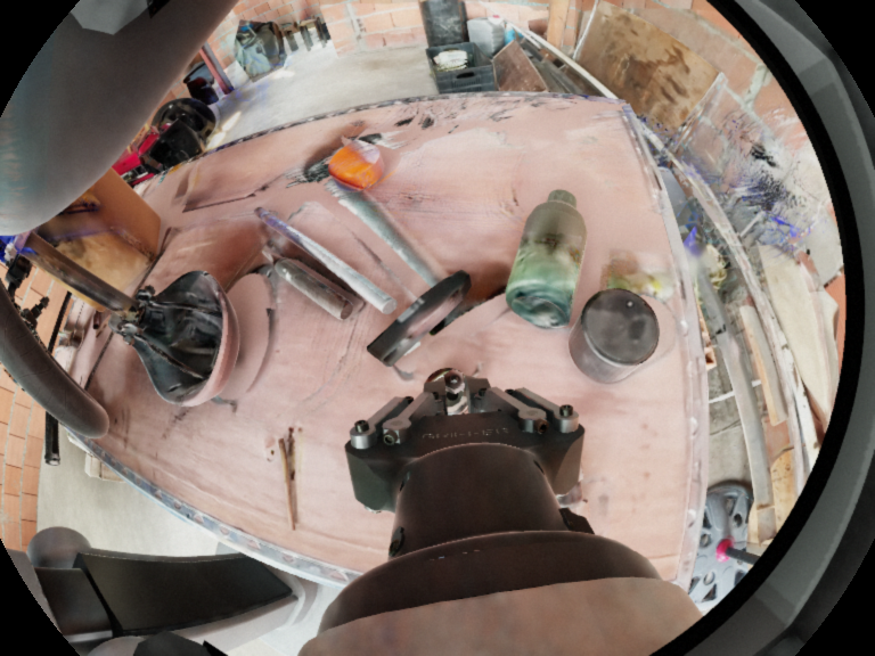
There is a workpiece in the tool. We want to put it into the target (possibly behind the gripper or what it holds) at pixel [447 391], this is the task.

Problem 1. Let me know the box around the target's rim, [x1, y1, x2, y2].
[430, 375, 463, 407]
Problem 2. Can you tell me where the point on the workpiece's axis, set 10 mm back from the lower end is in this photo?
[454, 378]
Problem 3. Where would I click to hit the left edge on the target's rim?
[430, 391]
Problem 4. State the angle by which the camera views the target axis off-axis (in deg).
14 deg
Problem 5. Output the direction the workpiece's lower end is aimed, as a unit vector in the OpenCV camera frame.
[0.04, 0.53, 0.85]
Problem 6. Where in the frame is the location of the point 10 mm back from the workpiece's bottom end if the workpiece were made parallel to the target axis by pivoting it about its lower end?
[452, 380]
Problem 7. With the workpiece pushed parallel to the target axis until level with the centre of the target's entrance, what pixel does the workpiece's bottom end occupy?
[456, 389]
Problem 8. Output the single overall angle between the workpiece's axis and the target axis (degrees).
10 deg
